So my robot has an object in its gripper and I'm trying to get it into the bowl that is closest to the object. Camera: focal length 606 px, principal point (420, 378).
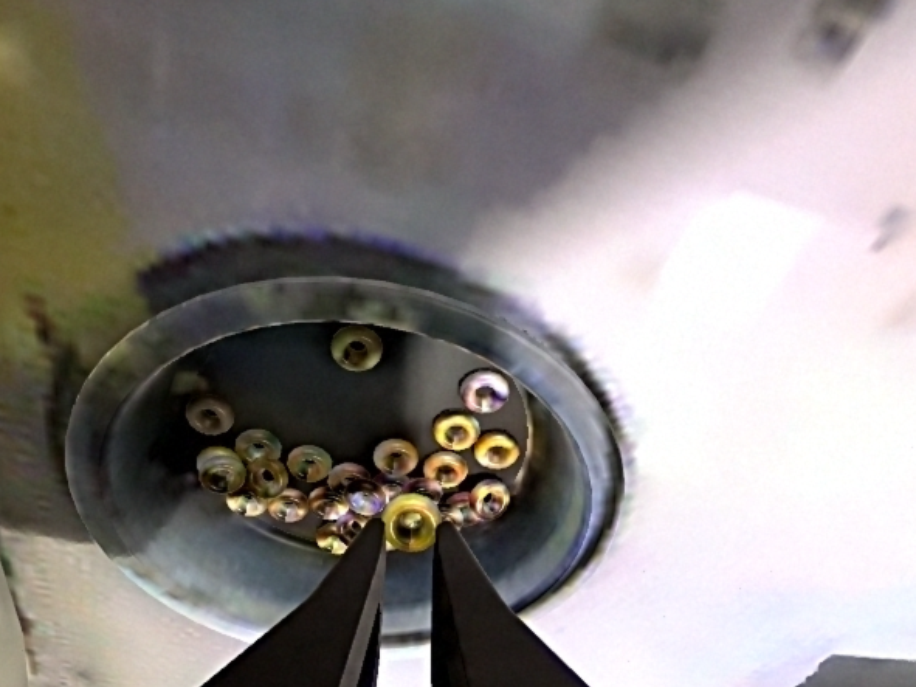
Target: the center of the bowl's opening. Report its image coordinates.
(348, 524)
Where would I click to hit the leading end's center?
(411, 518)
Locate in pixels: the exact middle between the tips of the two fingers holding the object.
(410, 543)
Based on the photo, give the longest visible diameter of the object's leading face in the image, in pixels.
60 px
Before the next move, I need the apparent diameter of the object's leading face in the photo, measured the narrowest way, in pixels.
55 px
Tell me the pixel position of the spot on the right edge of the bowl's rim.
(582, 543)
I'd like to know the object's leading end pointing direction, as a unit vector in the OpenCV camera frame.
[0.01, -0.24, 0.97]
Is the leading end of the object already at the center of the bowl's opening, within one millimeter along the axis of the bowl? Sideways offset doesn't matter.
no
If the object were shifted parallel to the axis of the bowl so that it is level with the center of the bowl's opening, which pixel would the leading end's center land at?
(413, 472)
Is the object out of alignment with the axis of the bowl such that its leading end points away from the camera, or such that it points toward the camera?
away
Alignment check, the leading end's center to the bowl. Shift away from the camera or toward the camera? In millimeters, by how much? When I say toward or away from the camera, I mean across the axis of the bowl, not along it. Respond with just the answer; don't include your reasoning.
away, 17.8 mm
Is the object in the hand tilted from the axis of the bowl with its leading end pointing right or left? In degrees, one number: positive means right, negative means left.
2
